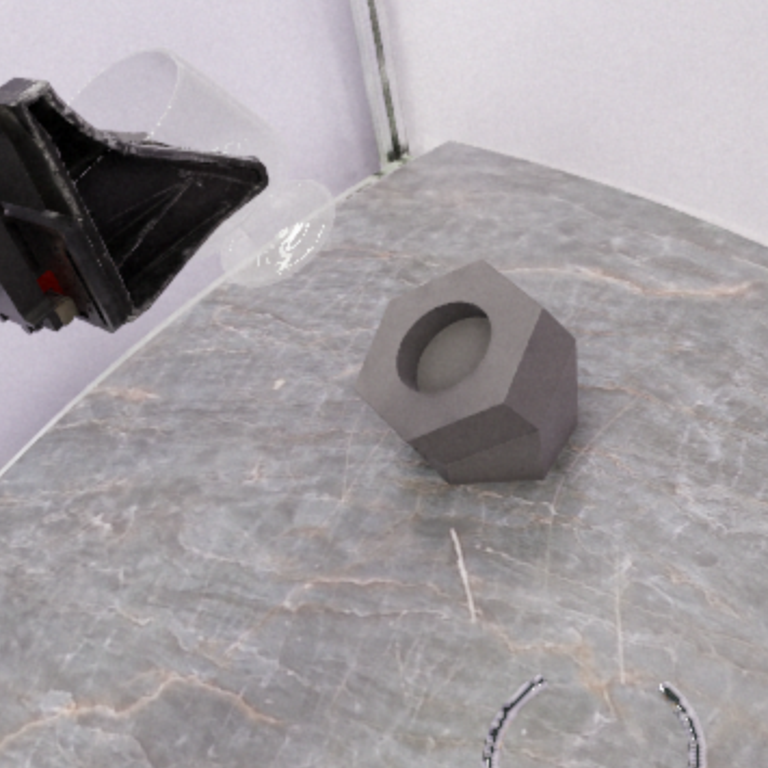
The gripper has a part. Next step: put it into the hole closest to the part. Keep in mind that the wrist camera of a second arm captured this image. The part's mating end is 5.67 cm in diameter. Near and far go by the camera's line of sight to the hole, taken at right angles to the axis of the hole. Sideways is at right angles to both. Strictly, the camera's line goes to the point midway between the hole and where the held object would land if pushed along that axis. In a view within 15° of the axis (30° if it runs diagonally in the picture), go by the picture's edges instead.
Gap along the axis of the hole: 142 mm
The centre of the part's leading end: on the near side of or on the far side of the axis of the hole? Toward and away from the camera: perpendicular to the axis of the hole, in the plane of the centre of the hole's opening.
Near side
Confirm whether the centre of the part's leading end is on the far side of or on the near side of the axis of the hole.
Near side
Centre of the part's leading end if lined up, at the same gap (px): (270, 232)
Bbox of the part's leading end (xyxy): [226, 182, 336, 288]
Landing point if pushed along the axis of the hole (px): (450, 350)
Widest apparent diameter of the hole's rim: 108 px
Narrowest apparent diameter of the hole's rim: 75 px
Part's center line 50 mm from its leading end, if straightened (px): (199, 186)
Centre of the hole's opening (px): (442, 346)
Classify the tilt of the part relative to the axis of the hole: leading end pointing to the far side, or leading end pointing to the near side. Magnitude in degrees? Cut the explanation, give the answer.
Far side, 7 degrees
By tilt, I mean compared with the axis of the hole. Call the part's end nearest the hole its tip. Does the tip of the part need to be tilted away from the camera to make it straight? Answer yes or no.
no
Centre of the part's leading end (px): (279, 234)
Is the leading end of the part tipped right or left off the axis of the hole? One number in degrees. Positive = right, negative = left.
-2
